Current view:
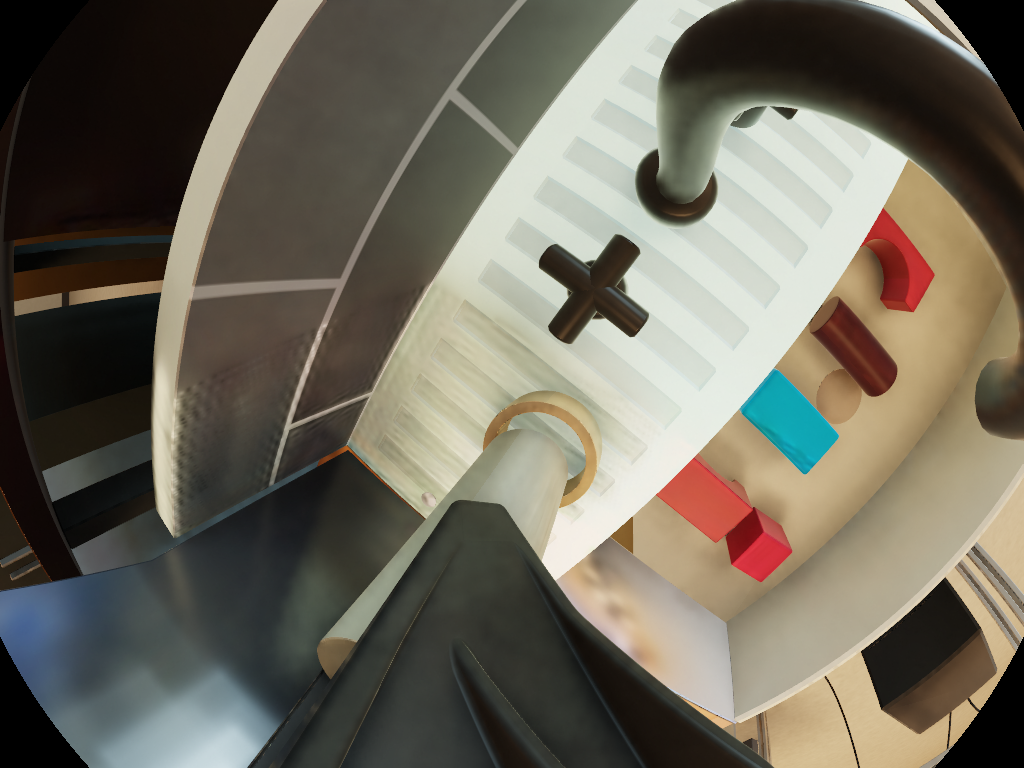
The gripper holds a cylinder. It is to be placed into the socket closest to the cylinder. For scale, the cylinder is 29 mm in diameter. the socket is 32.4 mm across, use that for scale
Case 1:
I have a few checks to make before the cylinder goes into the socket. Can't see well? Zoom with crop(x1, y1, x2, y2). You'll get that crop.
crop(410, 370, 590, 550)
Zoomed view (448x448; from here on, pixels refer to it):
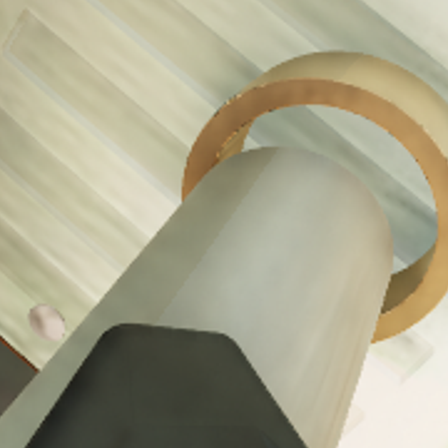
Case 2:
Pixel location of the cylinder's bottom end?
(286, 246)
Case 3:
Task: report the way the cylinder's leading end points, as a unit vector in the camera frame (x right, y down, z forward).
[0.26, -0.24, 0.93]
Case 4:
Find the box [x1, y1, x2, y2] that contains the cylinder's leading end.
[184, 145, 394, 338]
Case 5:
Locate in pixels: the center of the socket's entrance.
(318, 220)
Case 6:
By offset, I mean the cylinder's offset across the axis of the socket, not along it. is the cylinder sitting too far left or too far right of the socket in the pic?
too far left
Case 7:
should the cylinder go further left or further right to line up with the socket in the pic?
further right
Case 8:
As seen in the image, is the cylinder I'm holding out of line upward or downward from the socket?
downward
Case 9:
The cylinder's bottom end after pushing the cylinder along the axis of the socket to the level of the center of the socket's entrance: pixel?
(295, 234)
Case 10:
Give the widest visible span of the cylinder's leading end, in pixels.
215
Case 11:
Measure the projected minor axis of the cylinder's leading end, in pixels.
186
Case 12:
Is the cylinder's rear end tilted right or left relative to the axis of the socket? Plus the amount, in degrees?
4° right
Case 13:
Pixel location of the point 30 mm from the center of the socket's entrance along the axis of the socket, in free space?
(244, 327)
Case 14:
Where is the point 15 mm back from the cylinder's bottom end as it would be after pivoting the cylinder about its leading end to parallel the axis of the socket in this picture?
(249, 297)
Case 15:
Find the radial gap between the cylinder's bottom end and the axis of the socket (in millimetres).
4
